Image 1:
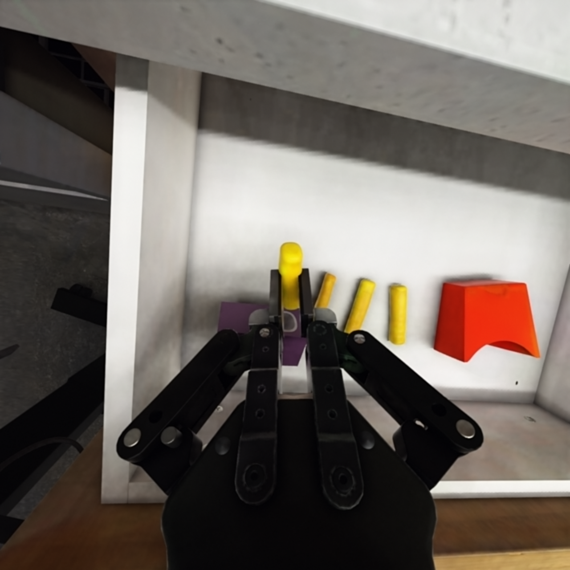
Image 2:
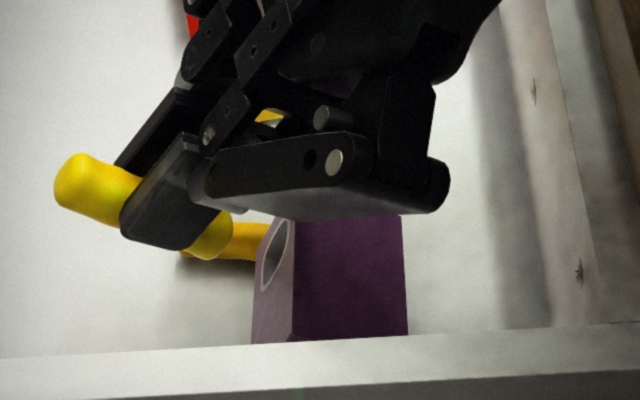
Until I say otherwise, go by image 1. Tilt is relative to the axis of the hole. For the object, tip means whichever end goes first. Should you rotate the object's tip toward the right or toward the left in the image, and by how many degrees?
Toward the left, 9°
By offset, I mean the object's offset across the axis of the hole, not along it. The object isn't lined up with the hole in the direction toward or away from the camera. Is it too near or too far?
Too far
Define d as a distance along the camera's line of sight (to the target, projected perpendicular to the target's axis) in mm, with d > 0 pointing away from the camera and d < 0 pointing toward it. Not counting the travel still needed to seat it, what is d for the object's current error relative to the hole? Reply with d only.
3.6
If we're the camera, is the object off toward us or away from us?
away from us
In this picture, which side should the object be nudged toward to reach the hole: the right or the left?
It should be nudged toward the left.
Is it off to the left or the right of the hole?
right
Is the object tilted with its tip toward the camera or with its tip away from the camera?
It's tilted 18° with its tip away from the camera.
